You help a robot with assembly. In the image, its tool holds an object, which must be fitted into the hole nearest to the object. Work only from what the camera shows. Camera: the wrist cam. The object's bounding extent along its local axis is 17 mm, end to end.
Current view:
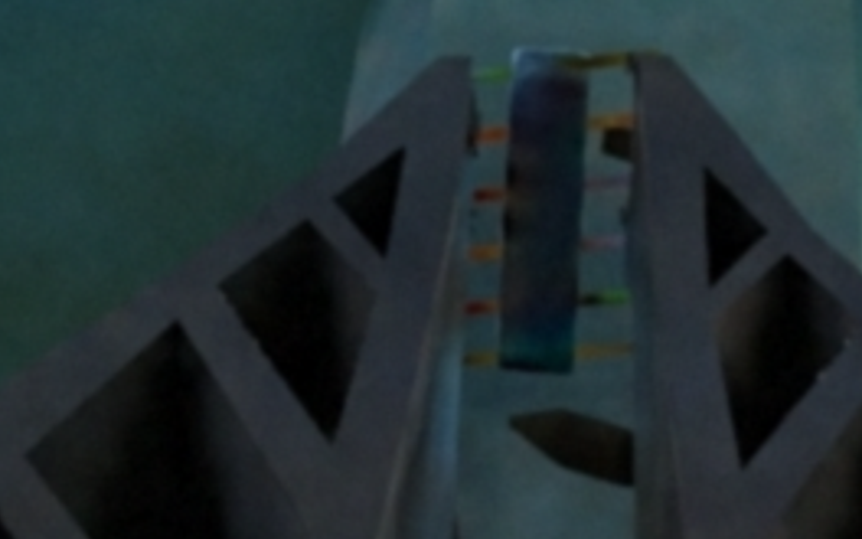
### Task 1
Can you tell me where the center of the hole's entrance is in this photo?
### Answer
(611, 453)
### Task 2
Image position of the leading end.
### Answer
(548, 371)
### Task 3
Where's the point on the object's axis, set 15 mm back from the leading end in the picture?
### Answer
(566, 93)
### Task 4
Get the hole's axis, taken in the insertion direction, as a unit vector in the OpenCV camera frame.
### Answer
[-0.35, 0.73, 0.59]
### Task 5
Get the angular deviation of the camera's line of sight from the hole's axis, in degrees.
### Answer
53 deg
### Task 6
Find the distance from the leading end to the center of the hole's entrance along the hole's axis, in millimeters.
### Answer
3 mm
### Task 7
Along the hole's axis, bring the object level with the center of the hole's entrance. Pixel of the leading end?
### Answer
(524, 418)
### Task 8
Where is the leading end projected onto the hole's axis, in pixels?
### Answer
(635, 406)
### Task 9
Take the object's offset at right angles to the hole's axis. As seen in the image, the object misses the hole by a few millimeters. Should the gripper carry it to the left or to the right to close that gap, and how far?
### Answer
To the right, 4 mm
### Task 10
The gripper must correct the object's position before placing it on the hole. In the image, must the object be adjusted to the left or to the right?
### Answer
To the right
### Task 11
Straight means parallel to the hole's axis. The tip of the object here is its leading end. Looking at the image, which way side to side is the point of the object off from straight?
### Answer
Right
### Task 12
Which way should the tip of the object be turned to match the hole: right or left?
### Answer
Left
